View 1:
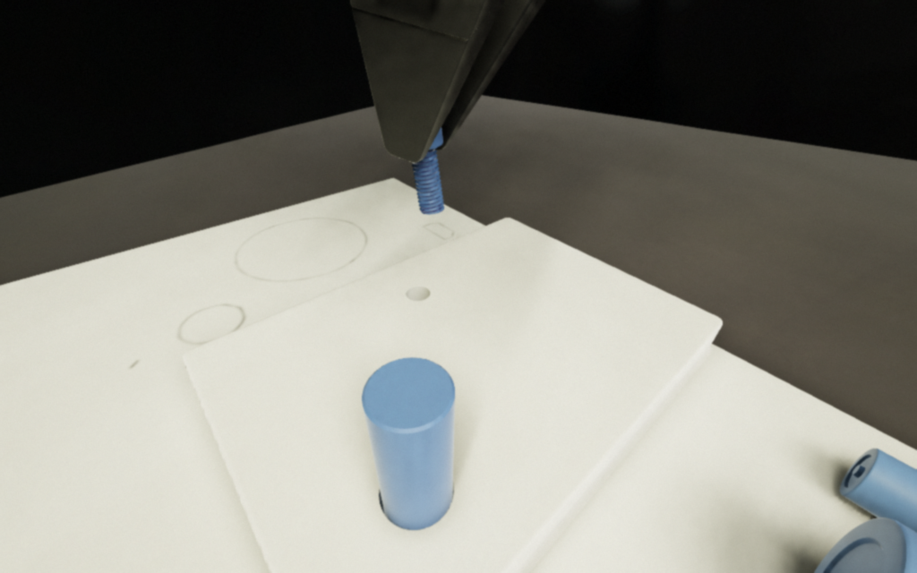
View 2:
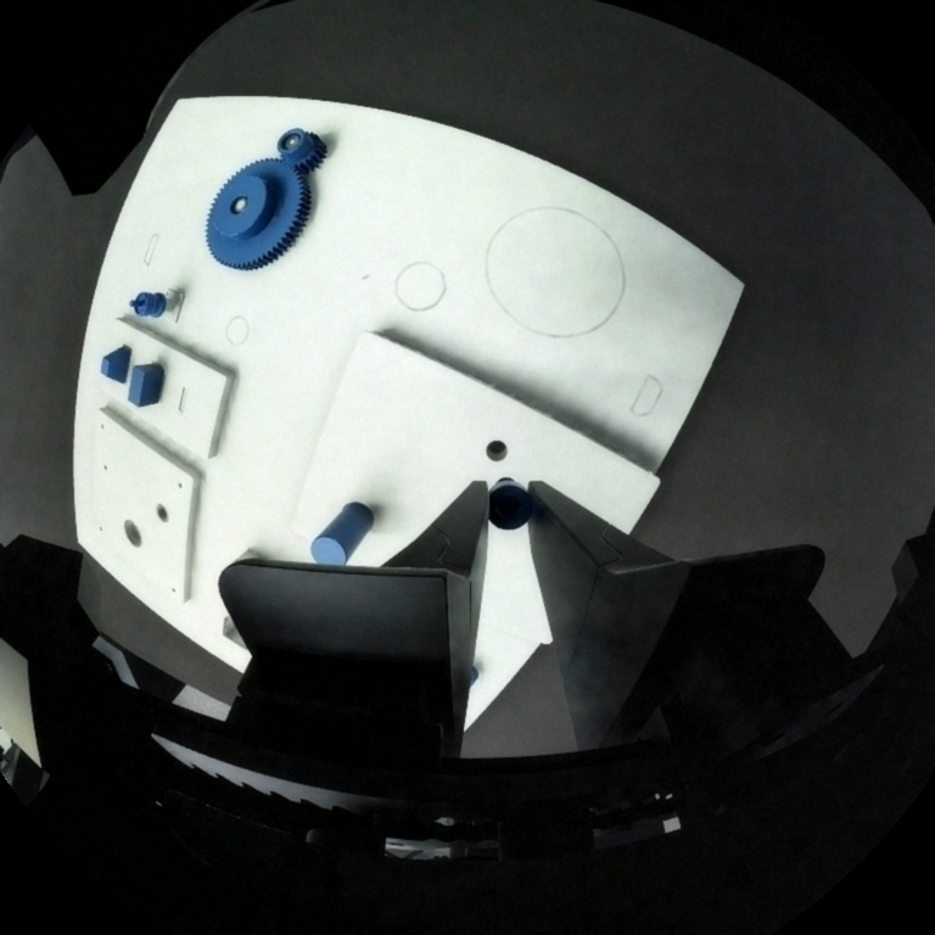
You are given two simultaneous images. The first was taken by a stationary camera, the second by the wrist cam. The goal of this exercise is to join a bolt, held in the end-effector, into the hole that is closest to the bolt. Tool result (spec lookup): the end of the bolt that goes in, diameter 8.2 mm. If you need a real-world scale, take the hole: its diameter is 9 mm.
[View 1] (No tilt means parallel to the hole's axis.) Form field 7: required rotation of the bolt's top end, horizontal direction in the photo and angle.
Right, 7°

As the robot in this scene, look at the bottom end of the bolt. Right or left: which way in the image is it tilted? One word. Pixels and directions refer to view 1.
right

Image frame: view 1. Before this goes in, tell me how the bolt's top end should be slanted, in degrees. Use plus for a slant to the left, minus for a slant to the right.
-7°

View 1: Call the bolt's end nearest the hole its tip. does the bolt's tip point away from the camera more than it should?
no

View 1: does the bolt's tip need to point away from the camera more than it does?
yes

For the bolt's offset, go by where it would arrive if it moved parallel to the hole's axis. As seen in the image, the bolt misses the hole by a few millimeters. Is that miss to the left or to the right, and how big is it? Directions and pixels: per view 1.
To the right, 6.0 mm

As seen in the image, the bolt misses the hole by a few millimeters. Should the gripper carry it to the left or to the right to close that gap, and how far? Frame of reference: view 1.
To the left, 6.0 mm
